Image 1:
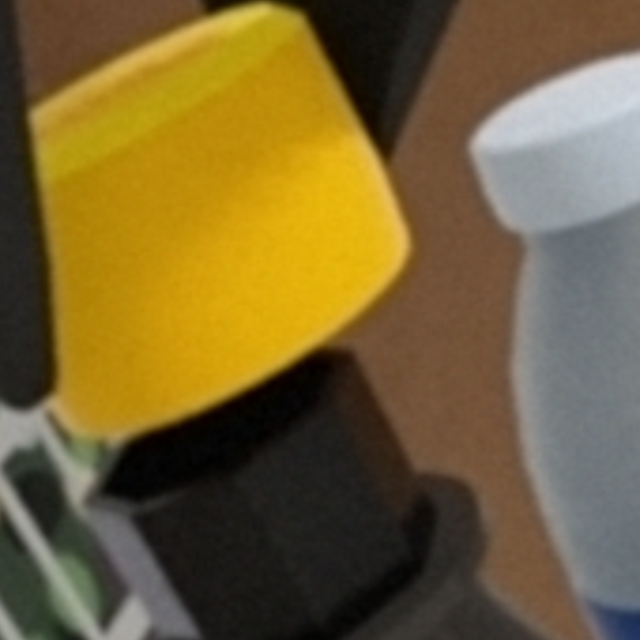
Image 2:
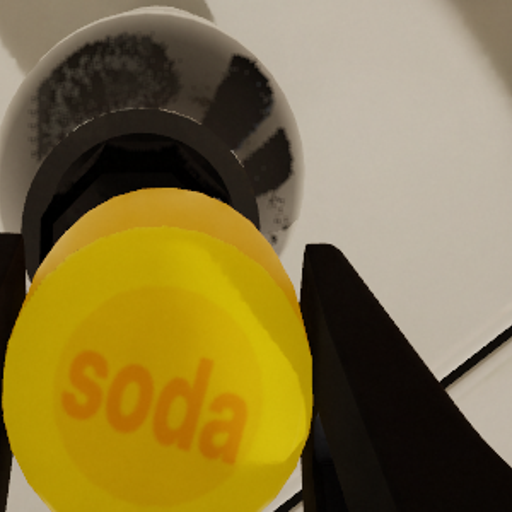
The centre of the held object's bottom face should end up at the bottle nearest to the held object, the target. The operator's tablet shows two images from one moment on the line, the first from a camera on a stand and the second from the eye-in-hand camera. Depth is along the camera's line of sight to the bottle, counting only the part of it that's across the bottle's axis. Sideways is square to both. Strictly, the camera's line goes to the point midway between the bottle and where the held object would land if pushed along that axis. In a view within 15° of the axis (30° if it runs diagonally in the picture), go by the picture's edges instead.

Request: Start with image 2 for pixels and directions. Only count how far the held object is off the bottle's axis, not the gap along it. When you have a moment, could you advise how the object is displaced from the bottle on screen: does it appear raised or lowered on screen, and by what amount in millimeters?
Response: Lowered, 5 mm

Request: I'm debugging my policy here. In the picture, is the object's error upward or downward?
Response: Downward

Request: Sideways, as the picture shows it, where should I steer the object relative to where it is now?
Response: Further left
